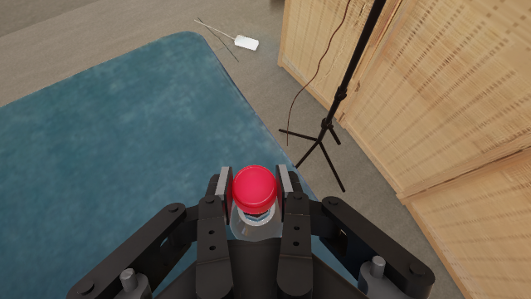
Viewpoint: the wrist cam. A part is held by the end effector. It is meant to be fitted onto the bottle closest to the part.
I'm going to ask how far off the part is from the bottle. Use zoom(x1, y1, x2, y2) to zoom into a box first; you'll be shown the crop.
zoom(210, 150, 310, 250)
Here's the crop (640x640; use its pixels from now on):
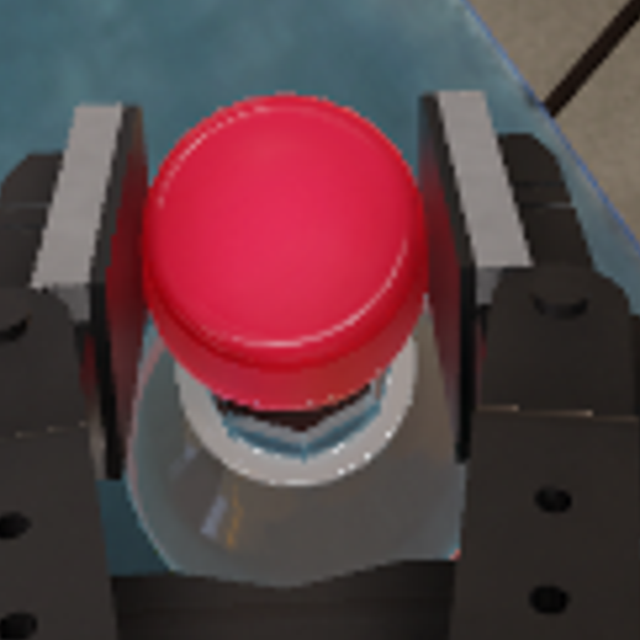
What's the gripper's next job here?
Move the part 4 mm toward the bottom of the picture. Then slide it straight on.
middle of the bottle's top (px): [291, 334]
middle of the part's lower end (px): [286, 267]
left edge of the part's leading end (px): [145, 267]
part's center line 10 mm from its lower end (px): [284, 242]
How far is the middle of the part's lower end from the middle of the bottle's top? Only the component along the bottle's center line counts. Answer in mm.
Can't tell exactly from nearly end-on: roughly 12 to 33 mm. A side view would help.
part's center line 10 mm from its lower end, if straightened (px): [283, 245]
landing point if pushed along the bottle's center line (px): [292, 304]
